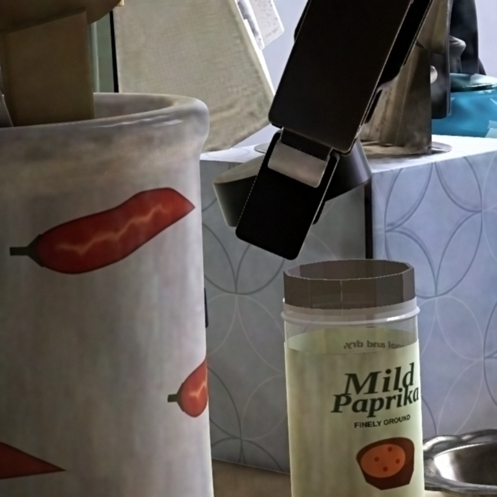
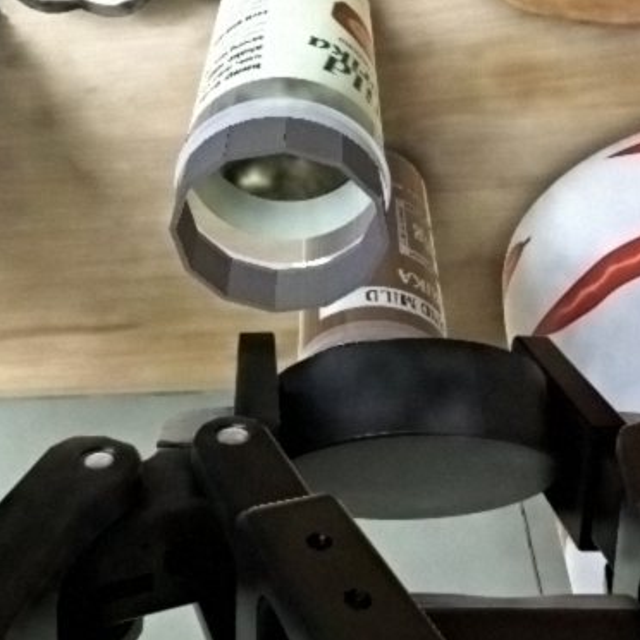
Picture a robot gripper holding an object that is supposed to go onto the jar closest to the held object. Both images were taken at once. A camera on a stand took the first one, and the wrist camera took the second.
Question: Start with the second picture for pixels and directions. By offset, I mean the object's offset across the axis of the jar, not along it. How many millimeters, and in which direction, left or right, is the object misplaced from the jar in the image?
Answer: 23.3 mm, right
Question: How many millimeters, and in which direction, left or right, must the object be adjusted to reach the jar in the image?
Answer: 23.3 mm, left
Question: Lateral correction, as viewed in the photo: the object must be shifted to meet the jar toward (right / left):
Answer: Left
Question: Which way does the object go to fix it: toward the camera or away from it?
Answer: Toward the camera, 15.0 mm.
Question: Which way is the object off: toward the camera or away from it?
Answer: Away from the camera, 15.0 mm.
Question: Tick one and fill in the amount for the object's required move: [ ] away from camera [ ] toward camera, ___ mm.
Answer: Toward camera, 15.0 mm
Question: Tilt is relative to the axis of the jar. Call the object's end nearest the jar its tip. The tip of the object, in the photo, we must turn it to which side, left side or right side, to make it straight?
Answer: right
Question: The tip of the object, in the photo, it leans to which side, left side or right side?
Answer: left
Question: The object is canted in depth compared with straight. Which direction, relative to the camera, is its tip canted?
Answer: Toward the camera
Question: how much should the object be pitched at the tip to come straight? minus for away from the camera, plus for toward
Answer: -17°
